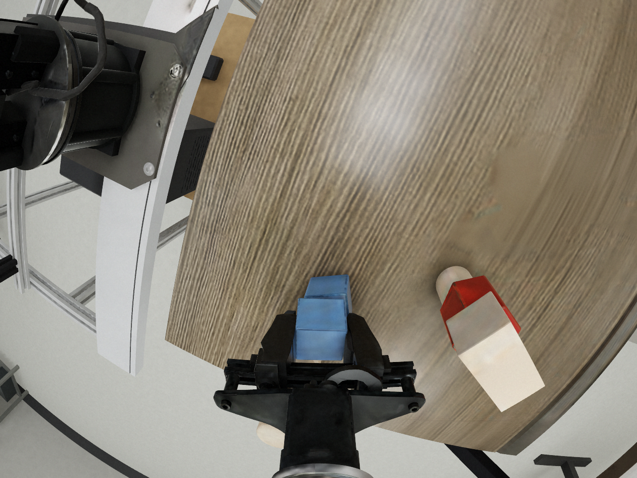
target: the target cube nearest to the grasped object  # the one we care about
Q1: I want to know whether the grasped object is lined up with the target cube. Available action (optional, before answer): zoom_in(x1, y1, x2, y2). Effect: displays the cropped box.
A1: zoom_in(270, 240, 370, 340)
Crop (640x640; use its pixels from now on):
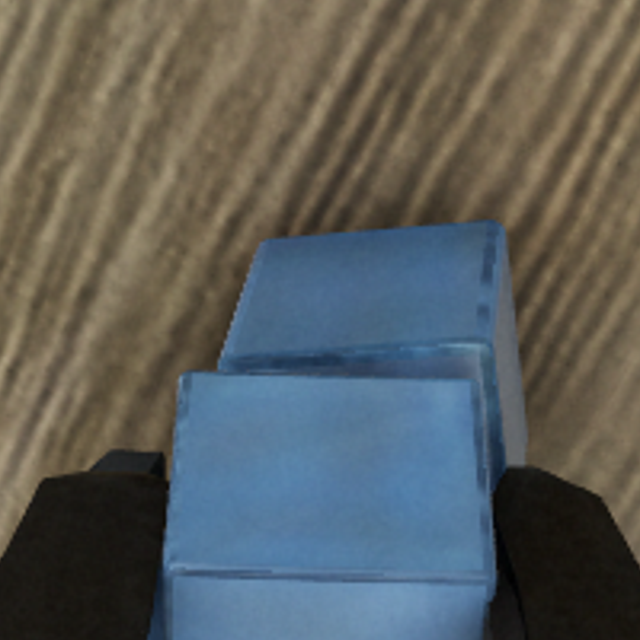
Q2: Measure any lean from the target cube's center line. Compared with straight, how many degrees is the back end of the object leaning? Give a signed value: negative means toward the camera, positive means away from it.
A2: +10°
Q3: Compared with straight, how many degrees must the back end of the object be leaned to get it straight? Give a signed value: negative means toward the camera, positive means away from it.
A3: -10°
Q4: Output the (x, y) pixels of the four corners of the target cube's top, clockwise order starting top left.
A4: [211, 360], [491, 341], [522, 583], [259, 596]
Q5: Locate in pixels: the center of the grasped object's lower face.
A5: [323, 477]
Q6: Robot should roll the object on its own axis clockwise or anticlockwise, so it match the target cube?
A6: anticlockwise
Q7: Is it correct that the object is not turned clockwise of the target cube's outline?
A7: No
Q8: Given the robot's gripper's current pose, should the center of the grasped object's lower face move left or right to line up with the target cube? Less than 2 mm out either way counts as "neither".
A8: Right
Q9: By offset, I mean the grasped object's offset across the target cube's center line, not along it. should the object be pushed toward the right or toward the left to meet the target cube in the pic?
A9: toward the right
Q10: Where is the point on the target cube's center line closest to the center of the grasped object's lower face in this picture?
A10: [363, 513]
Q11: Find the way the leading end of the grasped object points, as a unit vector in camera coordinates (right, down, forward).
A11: [0.01, -0.53, 0.85]
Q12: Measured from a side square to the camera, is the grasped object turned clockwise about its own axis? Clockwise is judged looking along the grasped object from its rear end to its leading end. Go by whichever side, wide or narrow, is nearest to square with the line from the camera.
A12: Yes
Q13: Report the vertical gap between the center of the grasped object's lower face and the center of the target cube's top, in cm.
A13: 0.7 cm
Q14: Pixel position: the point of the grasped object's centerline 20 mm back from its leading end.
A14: [322, 625]
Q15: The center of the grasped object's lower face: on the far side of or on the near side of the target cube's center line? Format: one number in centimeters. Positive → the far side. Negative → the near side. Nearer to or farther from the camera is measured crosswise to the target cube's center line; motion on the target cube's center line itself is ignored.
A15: -0.3
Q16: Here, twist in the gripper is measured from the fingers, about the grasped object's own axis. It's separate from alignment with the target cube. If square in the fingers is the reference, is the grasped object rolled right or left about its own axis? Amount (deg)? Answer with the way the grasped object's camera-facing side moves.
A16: Right, 2°
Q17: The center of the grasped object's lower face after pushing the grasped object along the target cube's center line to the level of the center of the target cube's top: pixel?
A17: [332, 440]
